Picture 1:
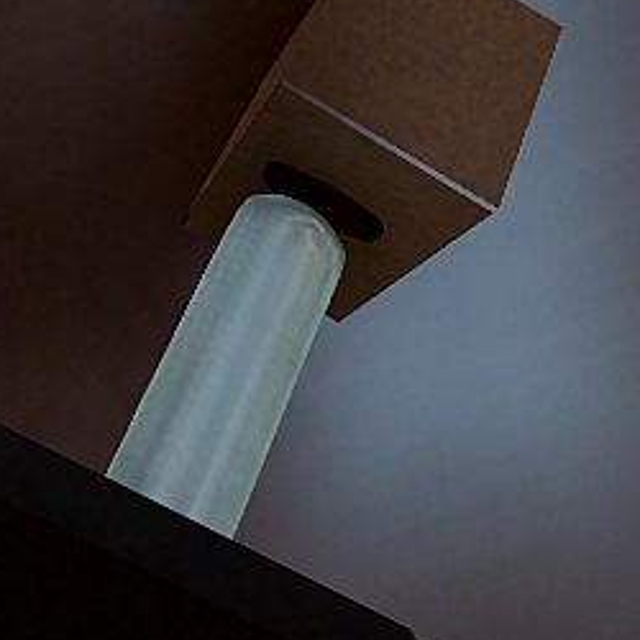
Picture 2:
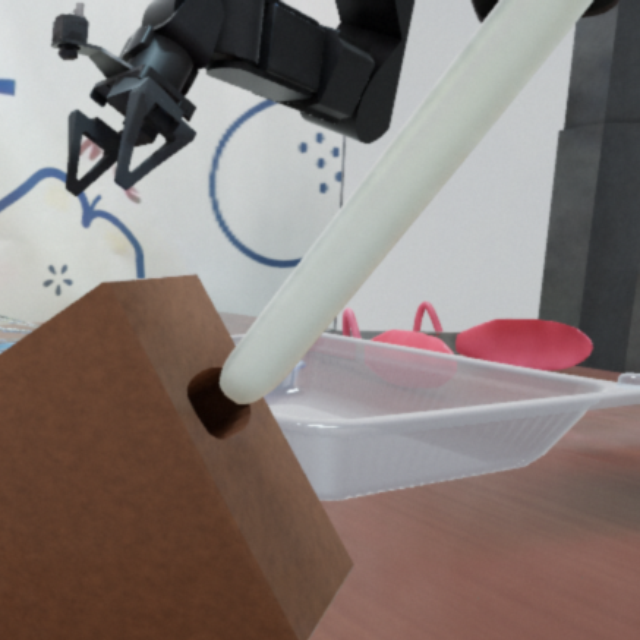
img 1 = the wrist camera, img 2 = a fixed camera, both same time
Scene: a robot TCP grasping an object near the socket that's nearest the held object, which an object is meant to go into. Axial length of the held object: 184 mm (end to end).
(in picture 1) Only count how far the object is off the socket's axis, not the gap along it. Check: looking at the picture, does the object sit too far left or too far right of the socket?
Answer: Too far left

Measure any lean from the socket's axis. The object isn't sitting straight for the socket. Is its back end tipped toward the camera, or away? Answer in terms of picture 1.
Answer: Toward

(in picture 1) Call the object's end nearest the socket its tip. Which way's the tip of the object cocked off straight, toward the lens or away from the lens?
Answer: Away
